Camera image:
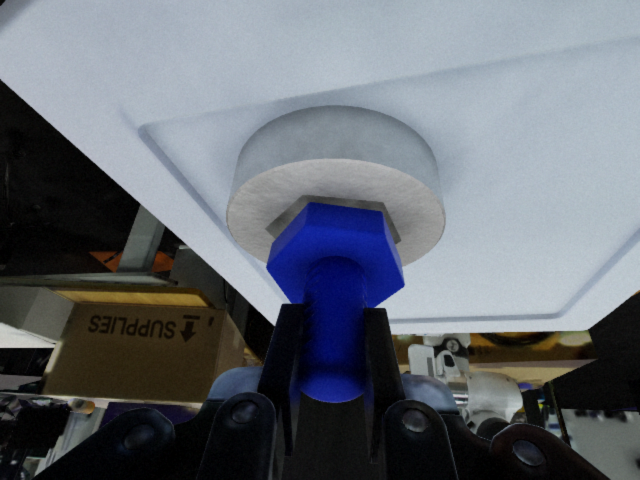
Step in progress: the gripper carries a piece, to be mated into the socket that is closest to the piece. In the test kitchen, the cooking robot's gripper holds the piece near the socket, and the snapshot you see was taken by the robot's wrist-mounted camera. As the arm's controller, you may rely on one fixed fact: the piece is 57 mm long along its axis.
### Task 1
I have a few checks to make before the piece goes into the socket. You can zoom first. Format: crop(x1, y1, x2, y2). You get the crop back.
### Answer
crop(160, 100, 540, 480)
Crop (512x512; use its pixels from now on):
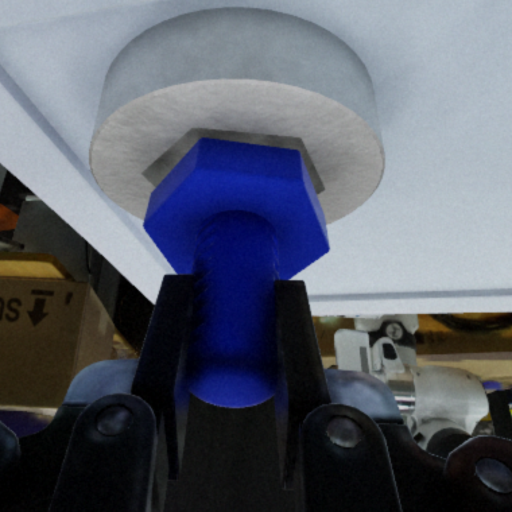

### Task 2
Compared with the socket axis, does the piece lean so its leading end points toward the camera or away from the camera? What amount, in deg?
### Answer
Away, 19°

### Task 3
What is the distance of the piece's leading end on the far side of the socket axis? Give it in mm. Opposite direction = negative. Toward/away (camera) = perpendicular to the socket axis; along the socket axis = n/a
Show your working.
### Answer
Leading end at [238, 204], socket at [234, 181]
Gap along the axis ≈ 9.5 mm
Pushed straight in, it lands at [238, 177]
Its miss has a component of 4.6 px toward the camera
Scale that way ≈ 1.7 px/mm
Offset = 4.6 / 1.7 = 2.7 mm
Answer: -2.7

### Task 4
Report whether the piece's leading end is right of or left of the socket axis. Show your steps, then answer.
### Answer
Leading end at [238, 204], socket at [234, 181]
Gap along the axis ≈ 9.5 mm
Pushed straight in, it lands at [238, 177]
Its miss has a component of 4.1 px right
Scale that way ≈ 3.23 px/mm
Offset = 4.1 / 3.23 = 1.3 mm
Answer: Right

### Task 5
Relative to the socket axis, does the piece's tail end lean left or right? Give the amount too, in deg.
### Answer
Left, 1°
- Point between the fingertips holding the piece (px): [232, 312]
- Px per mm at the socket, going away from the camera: 1.7
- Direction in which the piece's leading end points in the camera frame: [0.07, -0.65, 0.76]
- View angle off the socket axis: 59°
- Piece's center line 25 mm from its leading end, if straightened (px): [236, 285]
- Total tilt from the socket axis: 19°
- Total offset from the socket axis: 3.0 mm
